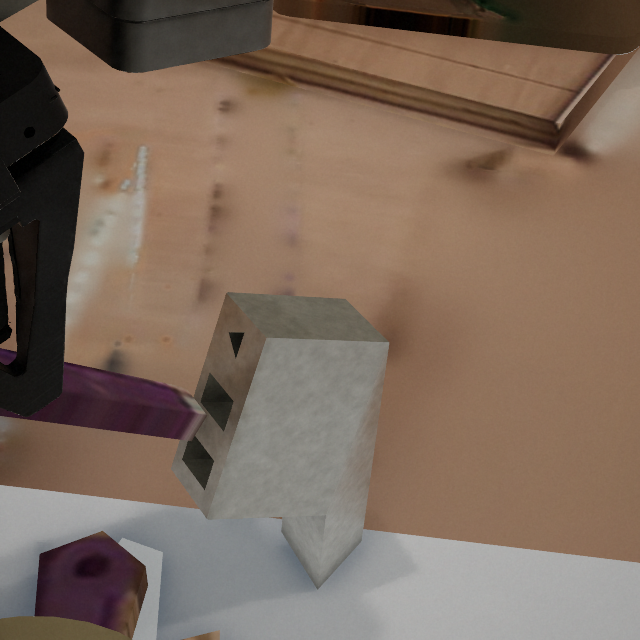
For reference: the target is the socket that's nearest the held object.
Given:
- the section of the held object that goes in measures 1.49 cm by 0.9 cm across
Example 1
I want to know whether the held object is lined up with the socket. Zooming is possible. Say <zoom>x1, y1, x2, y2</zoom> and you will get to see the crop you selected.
<zoom>20, 220, 350, 550</zoom>
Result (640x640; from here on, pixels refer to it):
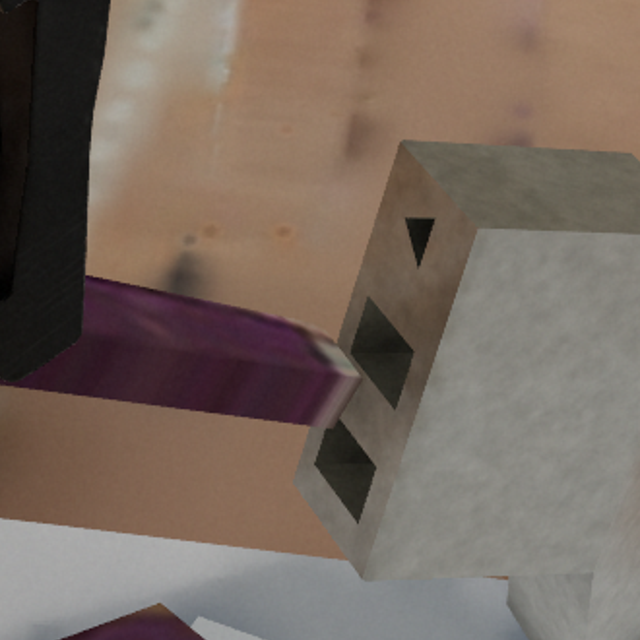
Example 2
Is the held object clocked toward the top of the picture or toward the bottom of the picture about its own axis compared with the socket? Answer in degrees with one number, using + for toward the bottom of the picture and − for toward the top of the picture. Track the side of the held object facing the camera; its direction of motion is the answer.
3
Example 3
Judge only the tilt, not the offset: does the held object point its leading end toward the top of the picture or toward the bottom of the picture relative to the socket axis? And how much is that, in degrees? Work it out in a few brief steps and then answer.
Leading end at [329, 376]
30 mm back along its center line: [169, 348]
If it were straight, that would be at [140, 375]
The difference has a component of 27.1 px toward the top of the picture
At about 7.21 px/mm, that's 27.1 / 7.21 = 3.8 mm
Its back end leans asin(3.8 / 30) = 7° that way, so its leading end points toward the bottom of the picture
So: down, 7 degrees
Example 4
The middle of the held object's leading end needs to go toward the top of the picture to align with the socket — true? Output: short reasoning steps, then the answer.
Leading end at [329, 376], socket at [381, 352]
Gap along the axis ≈ 6.3 mm
Pushed straight in, it lands at [366, 376]
Its miss has a component of 24.6 px toward the bottom of the picture
Scale that way ≈ 6.87 px/mm
Offset = 24.6 / 6.87 = 3.6 mm
So: yes
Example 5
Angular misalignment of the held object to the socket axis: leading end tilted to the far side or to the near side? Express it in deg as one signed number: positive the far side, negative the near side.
13
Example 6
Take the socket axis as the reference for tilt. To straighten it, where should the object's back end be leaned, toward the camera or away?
It should be leaned away from the camera.
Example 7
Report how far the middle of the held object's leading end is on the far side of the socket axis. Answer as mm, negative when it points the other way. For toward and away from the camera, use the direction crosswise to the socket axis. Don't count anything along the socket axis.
4.3
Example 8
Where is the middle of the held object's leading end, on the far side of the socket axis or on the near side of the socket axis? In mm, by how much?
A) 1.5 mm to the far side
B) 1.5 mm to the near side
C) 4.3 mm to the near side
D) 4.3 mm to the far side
D
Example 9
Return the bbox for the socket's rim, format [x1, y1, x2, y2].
[349, 295, 414, 410]
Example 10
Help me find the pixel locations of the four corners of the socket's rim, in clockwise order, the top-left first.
[368, 295], [414, 352], [395, 410], [349, 353]
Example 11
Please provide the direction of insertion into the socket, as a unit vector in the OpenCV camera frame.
[0.83, 0.04, 0.56]
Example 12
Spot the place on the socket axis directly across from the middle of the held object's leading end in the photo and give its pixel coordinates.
[344, 352]
